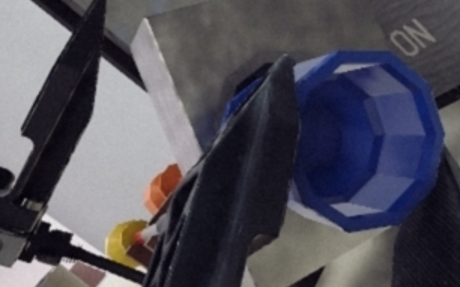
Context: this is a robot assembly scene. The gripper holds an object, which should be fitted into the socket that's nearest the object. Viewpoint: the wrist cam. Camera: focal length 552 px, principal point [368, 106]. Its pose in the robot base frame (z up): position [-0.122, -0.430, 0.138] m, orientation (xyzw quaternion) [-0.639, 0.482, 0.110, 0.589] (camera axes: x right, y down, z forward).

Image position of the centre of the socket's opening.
[289, 121]
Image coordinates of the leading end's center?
[279, 138]
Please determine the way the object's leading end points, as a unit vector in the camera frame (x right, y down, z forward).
[-0.49, 0.05, 0.87]
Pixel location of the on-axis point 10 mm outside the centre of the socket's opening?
[299, 117]
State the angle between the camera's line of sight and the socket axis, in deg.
23 degrees
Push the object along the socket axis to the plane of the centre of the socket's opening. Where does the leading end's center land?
[275, 139]
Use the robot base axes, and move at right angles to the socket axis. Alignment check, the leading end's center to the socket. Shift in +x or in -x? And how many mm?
+x, 9 mm
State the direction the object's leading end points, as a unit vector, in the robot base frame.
[0.09, 0.99, 0.07]
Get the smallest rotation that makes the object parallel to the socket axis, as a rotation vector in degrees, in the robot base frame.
[-4, 0, 5]
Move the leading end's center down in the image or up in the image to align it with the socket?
up
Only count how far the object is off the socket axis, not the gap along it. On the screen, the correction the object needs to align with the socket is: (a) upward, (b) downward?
(a) upward
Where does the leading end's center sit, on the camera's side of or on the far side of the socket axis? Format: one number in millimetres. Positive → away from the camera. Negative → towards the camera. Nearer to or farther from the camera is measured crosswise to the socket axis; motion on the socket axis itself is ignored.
-7
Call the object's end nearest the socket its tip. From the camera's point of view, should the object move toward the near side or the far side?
Toward the far side.
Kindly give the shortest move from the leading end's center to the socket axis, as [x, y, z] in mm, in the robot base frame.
[8.7, 0.0, 0.1]
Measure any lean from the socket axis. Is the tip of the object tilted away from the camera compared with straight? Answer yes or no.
yes
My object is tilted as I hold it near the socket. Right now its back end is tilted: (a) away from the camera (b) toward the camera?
b
